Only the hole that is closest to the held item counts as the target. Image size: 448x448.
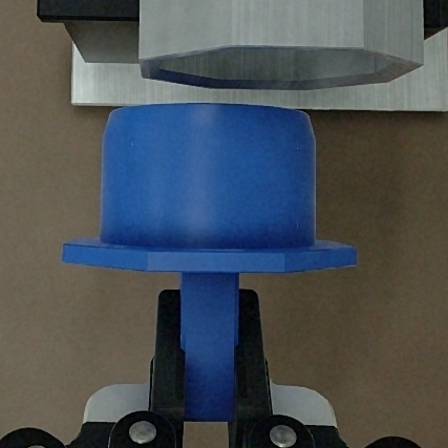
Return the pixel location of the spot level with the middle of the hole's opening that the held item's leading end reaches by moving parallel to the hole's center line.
x=209, y=79
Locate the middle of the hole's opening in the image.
x=274, y=72
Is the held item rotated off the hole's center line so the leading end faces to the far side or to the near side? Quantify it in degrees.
1° to the far side
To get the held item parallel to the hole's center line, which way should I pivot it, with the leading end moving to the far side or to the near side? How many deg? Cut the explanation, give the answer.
1° to the near side
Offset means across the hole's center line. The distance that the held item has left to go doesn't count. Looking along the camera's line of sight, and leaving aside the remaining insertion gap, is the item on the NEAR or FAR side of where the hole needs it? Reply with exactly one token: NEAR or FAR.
FAR
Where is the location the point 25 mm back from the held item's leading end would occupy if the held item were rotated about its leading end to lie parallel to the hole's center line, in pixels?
x=208, y=224
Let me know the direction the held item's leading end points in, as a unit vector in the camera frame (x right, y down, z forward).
[0.01, -1.00, 0.09]
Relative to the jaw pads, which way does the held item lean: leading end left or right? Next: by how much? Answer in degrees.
2° left
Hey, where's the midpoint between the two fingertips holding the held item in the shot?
x=206, y=321
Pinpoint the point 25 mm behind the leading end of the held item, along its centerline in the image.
x=207, y=224
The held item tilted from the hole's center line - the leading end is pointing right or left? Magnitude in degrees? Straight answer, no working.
0°
